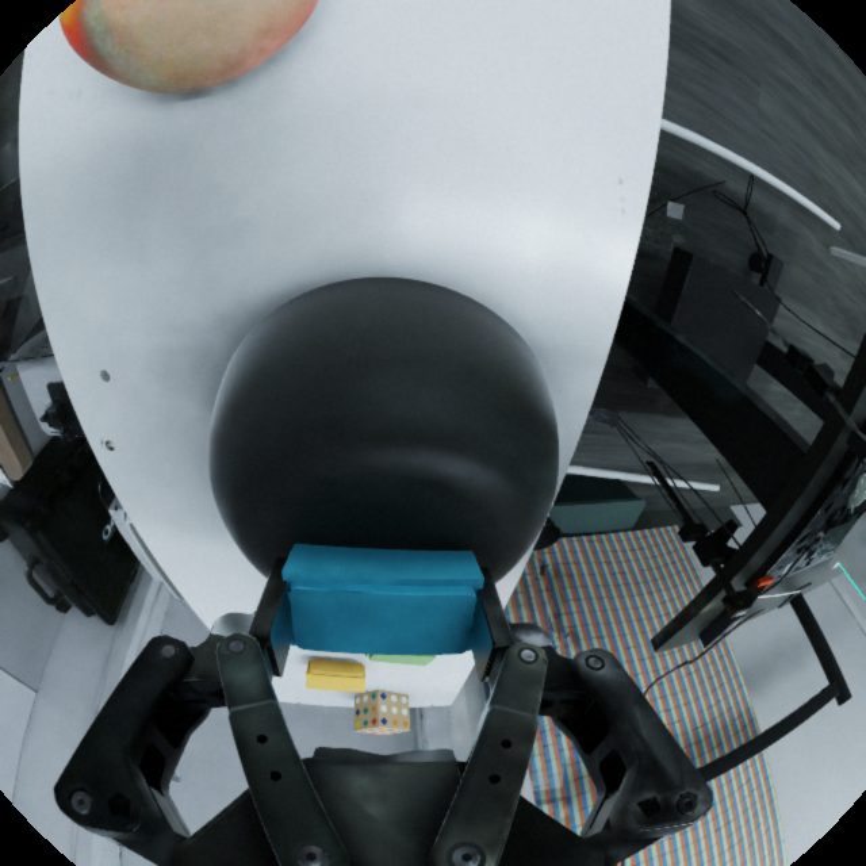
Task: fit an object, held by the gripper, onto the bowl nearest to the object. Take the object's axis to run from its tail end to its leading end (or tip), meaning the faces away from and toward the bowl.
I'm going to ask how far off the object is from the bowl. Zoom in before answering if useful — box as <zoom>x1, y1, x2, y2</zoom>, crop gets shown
<zoom>140, 280, 590, 730</zoom>
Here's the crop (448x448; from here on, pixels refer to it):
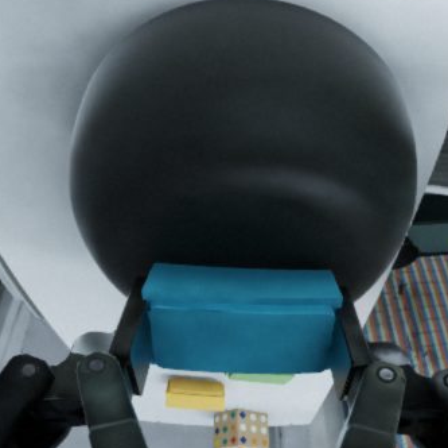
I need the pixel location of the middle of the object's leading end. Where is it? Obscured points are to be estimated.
x=241, y=305
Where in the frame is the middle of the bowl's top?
x=240, y=280
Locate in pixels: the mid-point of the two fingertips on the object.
x=242, y=295
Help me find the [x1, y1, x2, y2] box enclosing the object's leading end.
[153, 262, 331, 338]
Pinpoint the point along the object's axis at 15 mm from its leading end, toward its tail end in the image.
x=241, y=329
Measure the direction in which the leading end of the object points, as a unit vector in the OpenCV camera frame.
[-0.11, -0.19, 0.98]
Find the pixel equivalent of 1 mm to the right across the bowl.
2.6
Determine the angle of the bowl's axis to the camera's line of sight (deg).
56
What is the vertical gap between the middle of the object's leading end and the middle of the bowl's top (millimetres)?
9
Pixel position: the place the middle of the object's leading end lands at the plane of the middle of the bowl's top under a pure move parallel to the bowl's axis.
x=241, y=286
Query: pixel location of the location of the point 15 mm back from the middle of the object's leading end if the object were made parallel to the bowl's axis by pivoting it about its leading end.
x=241, y=341
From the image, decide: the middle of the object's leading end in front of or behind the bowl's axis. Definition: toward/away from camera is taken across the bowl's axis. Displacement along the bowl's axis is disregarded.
Behind
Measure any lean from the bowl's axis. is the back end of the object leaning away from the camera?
no
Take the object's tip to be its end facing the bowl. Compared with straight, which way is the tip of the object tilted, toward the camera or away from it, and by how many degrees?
Away from the camera, 26°
